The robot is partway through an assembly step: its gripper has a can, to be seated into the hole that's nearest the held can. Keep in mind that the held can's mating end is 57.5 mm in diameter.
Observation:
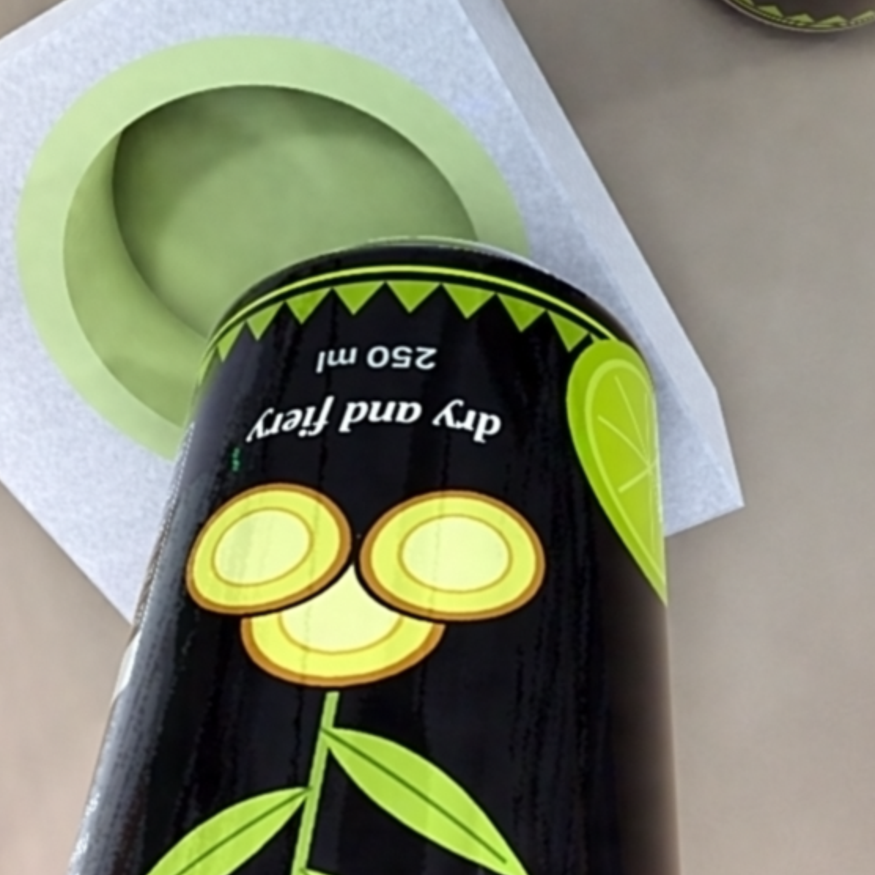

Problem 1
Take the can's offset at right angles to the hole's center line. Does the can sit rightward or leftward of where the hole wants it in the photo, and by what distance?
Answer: Rightward, 23 mm

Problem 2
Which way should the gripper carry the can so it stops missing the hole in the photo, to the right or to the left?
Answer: It should carry it to the left.

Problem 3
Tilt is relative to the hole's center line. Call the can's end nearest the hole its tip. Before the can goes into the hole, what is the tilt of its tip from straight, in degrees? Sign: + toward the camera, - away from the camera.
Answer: +18°

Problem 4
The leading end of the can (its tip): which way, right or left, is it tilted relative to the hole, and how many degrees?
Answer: Left, 3°
